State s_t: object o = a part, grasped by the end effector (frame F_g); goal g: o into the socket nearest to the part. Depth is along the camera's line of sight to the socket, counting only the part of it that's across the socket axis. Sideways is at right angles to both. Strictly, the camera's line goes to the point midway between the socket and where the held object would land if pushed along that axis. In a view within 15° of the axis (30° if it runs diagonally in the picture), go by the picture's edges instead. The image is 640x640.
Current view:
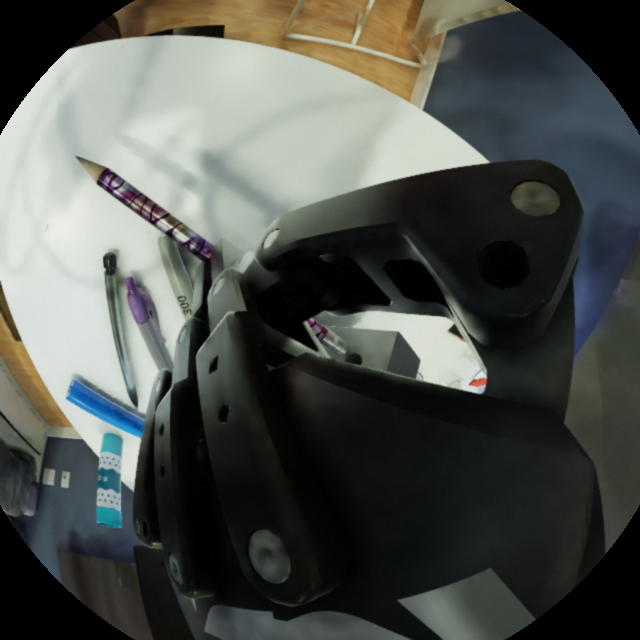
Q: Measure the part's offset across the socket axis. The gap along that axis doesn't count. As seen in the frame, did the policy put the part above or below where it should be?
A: Above

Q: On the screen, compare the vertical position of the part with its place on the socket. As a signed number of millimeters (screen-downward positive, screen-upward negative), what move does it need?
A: +3 mm

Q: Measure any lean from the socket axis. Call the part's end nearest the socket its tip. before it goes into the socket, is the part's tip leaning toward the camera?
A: yes

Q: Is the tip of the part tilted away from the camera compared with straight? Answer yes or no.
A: no

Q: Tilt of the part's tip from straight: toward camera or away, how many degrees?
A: Toward, 7°

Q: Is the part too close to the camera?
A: No.

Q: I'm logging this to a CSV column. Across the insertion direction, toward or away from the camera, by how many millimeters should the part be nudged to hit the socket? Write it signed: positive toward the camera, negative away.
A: 8

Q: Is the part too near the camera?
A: No
